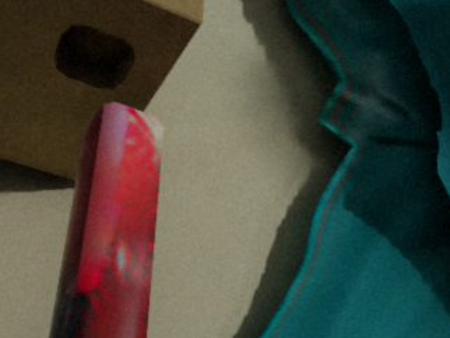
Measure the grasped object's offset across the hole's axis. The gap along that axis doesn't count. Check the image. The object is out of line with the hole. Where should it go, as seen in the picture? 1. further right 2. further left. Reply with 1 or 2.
2
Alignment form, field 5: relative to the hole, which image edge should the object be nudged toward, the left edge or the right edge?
Left edge
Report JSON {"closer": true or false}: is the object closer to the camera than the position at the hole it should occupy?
{"closer": false}
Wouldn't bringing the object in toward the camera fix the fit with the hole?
Yes
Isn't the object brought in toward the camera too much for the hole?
No
